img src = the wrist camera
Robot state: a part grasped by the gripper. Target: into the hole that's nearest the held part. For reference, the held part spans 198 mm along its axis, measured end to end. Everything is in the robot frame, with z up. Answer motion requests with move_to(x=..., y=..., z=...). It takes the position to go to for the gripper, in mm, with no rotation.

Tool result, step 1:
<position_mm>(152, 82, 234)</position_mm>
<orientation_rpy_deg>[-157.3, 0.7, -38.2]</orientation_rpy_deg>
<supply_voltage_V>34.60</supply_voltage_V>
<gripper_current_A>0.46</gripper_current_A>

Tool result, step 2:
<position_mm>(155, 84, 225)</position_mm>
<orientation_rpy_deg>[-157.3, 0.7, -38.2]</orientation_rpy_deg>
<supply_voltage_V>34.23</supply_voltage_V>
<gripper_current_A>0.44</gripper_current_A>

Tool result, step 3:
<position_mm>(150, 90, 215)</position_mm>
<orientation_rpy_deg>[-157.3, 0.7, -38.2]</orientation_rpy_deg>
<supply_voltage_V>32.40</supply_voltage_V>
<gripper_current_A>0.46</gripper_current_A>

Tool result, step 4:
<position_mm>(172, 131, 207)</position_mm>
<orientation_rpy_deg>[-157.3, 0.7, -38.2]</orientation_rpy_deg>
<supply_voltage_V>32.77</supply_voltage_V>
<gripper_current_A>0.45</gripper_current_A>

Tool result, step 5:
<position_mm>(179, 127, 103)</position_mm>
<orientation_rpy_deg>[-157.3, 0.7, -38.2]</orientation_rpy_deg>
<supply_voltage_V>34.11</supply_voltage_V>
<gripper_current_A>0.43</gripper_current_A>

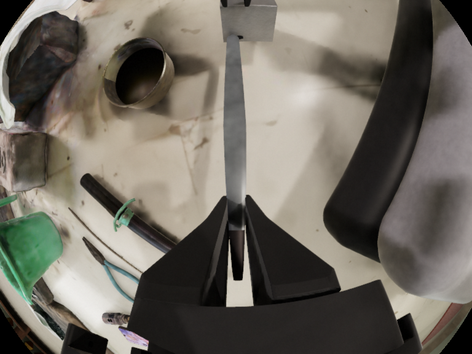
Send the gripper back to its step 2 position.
move_to(x=155, y=84, z=225)
